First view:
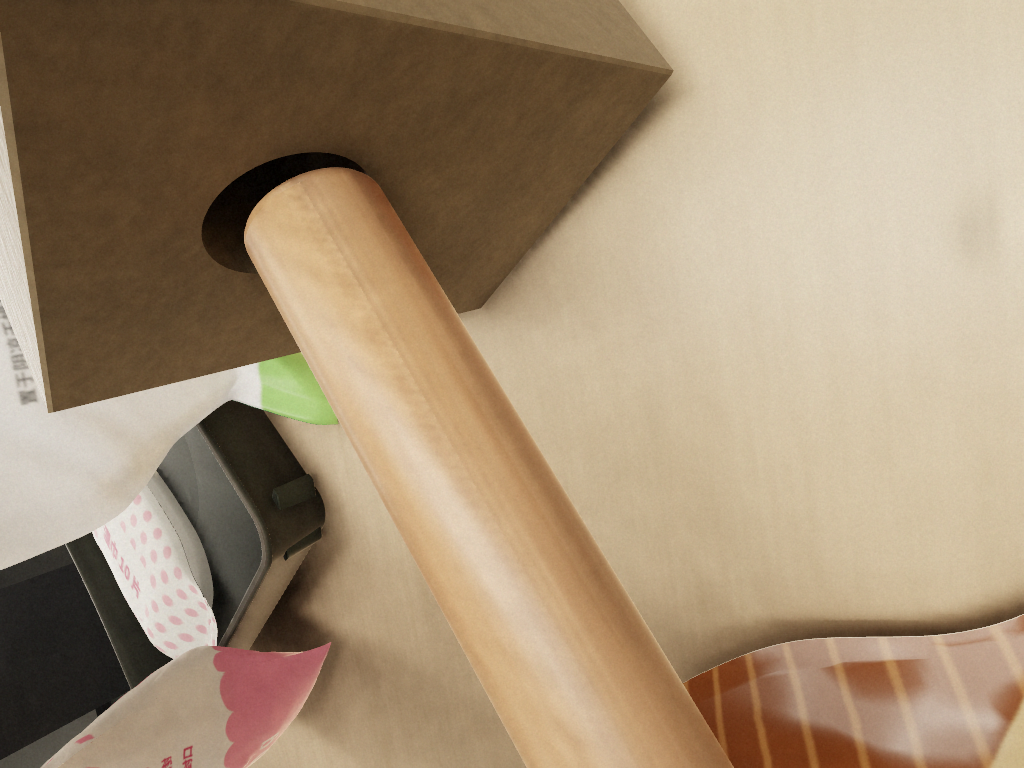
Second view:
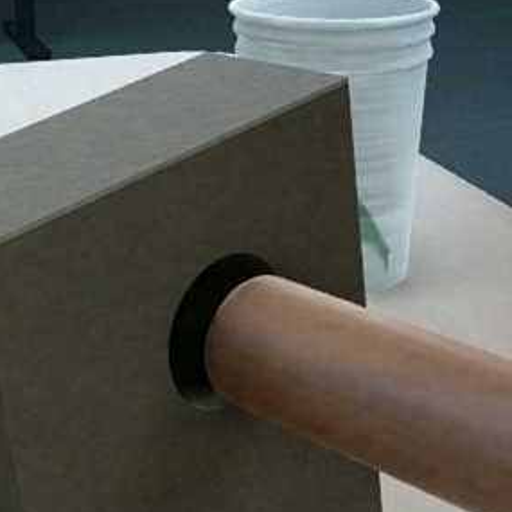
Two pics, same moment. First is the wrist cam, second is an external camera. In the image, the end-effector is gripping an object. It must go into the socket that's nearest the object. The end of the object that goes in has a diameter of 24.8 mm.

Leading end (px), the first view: (312, 214)
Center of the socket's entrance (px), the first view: (293, 218)
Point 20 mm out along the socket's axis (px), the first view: (345, 311)
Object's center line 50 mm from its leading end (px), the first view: (457, 465)
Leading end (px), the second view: (248, 336)
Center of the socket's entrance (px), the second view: (228, 332)
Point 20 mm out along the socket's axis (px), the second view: (309, 363)
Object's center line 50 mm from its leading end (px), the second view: (470, 427)
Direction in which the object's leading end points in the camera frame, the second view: [-0.61, -0.24, 0.75]
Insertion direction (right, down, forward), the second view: [-0.62, -0.23, 0.75]
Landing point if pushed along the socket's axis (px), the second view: (240, 334)
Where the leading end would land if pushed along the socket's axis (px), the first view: (307, 205)
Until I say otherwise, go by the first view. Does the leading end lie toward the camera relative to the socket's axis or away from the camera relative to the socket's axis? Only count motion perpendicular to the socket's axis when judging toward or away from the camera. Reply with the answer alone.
Toward
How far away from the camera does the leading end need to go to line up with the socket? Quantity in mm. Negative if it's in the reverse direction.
2
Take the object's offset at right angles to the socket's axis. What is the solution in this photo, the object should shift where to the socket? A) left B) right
A
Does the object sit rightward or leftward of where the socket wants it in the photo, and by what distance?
Rightward, 3 mm
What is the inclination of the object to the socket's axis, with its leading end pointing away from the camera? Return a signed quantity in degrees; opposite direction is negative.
-1
